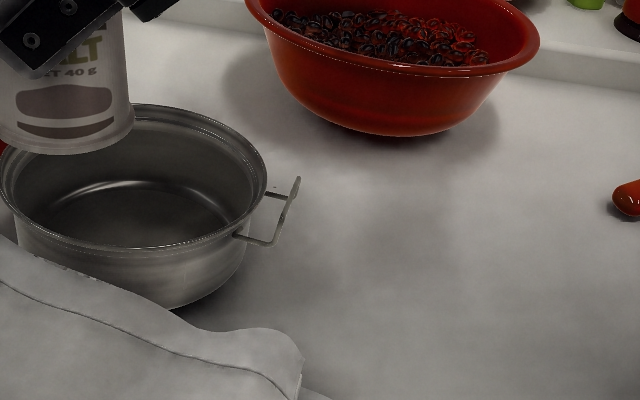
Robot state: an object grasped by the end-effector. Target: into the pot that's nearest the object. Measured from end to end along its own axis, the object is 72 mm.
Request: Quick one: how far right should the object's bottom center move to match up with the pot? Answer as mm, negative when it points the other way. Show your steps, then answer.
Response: Bottom at (64, 119), pot at (137, 166)
Gap along the axis ≈ 28.0 mm
Pushed straight in, it lands at (68, 187)
Its miss has a component of 69.1 px left
Scale that way ≈ 2.84 px/mm
Offset = 69.1 / 2.84 = 24.3 mm
Final answer: 24.3
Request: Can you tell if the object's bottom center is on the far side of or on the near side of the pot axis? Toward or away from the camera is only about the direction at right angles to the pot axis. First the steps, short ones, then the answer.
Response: Bottom at (64, 119), pot at (137, 166)
Gap along the axis ≈ 28.0 mm
Pushed straight in, it lands at (68, 187)
Its miss has a component of 20.4 px to the near side
Scale that way ≈ 1.52 px/mm
Offset = 20.4 / 1.52 = 13.4 mm
Final answer: Near side
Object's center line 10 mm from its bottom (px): (62, 92)
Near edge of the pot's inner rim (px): (144, 245)
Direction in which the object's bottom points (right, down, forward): [-0.13, 0.81, 0.57]
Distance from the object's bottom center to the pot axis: 27.8 mm
